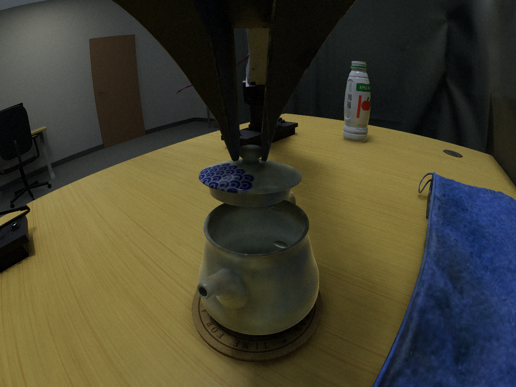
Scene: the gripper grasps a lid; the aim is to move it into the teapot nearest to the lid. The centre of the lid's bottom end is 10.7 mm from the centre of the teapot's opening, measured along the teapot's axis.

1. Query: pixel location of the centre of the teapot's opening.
(255, 220)
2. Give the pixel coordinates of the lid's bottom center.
(250, 190)
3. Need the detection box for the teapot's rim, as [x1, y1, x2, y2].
[206, 197, 305, 253]
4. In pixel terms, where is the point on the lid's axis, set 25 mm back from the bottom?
(250, 151)
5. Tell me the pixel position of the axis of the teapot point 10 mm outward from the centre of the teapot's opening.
(255, 205)
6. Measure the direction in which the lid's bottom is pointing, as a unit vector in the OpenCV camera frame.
[-0.02, 0.93, 0.38]
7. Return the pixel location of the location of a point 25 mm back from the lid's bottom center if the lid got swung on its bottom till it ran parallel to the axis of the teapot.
(248, 152)
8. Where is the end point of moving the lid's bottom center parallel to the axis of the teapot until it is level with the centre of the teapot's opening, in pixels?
(251, 204)
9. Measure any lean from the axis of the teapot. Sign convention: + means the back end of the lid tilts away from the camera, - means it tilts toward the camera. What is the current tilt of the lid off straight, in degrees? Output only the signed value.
+5
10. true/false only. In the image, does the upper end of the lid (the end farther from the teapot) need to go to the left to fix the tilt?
true
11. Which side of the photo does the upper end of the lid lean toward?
The right.
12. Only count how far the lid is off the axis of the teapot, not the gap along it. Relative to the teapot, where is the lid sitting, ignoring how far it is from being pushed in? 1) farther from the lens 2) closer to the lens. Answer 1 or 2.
1
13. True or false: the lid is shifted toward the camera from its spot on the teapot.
False
